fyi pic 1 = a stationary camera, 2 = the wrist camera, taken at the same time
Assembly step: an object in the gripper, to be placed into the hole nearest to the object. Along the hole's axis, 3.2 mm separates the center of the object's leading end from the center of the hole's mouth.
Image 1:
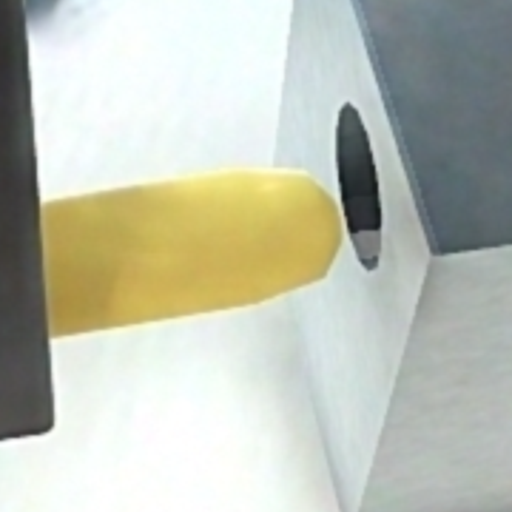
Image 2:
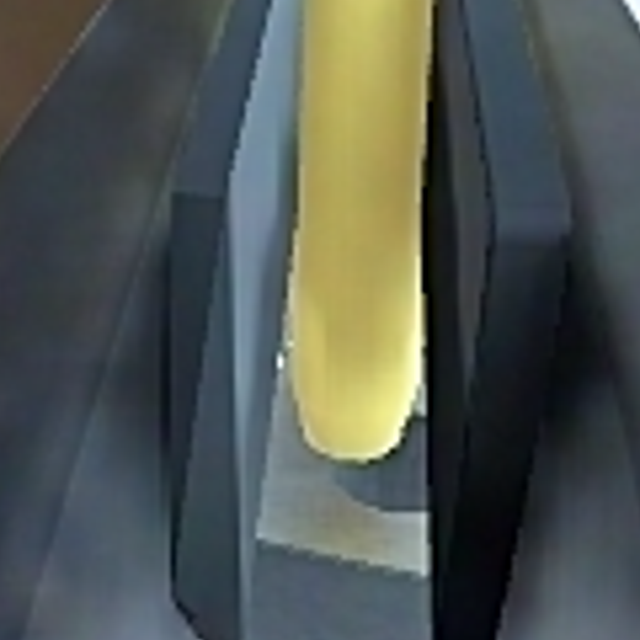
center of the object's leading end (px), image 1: x=336, y=220
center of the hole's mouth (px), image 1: x=358, y=187
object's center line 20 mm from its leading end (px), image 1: x=97, y=262
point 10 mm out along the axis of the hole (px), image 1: x=242, y=203
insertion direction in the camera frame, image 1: [0.99, -0.14, 0.07]
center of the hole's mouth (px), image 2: x=403, y=460
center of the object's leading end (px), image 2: x=351, y=444
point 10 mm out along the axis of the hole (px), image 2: x=411, y=382
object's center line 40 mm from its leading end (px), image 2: x=368, y=47
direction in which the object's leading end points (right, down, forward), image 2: [-0.01, 0.92, 0.40]
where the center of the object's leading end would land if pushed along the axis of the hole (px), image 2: x=350, y=469
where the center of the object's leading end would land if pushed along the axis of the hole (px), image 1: x=375, y=215

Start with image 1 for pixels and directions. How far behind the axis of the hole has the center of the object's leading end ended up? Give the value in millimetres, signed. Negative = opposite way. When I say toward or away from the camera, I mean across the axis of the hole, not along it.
-4.7

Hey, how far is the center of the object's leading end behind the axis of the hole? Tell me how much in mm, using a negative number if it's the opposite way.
-4.7

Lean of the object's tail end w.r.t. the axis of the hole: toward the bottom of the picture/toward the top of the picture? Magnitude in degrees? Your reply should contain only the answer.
down, 2°

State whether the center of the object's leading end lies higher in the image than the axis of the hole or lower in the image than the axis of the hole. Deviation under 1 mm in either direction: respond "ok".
lower

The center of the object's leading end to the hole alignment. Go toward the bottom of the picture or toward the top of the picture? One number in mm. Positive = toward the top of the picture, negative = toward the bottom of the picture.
+2.6

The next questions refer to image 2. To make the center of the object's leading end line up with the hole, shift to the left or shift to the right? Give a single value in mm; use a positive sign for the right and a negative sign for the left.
+5.0

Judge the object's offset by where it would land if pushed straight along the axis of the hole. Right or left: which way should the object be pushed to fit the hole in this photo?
It should be pushed to the right.
